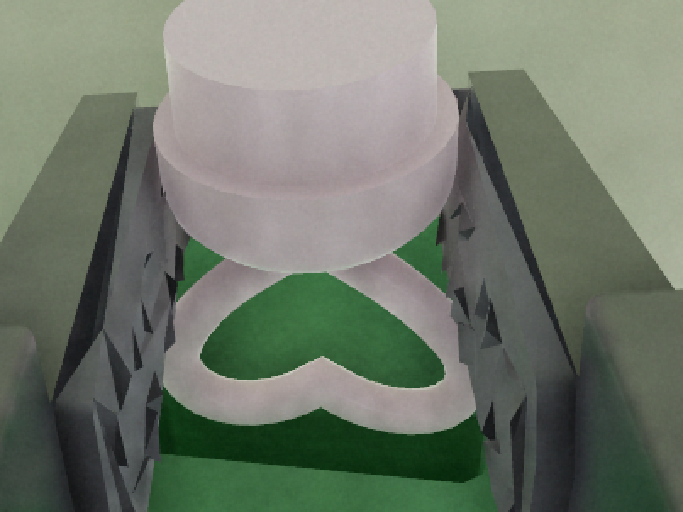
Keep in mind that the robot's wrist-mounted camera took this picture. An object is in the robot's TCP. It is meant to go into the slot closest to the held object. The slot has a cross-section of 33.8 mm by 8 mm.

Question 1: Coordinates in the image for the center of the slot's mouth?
(305, 432)

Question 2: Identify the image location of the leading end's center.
(324, 422)

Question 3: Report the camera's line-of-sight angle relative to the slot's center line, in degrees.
38.0°

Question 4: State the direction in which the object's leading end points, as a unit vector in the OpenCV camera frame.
[0.06, 0.75, 0.66]

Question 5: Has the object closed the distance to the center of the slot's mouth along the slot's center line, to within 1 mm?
Yes

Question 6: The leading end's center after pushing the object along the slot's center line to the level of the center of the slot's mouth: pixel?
(324, 426)

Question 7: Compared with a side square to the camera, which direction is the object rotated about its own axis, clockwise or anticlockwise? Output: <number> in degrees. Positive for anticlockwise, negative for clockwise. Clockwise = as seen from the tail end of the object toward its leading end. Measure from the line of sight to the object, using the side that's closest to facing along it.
-9.2

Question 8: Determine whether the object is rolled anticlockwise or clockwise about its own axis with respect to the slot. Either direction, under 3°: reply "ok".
ok

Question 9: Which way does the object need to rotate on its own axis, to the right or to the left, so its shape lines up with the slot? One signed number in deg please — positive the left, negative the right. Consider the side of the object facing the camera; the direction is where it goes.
1.4

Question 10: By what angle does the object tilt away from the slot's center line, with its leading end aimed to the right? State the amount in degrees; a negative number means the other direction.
0.6

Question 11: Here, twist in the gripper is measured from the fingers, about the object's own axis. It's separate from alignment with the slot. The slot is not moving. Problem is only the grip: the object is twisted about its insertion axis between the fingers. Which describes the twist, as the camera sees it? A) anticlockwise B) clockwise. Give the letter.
B

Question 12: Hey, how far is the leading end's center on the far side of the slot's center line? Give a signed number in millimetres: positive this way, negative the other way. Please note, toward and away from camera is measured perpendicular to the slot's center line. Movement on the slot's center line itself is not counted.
1

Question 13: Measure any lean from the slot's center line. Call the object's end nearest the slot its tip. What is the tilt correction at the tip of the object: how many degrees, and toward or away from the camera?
5.3° away from the camera

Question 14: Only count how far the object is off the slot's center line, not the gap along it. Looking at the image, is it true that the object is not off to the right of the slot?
No

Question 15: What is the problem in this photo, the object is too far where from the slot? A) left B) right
B

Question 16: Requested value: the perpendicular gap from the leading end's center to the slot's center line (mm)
2 mm
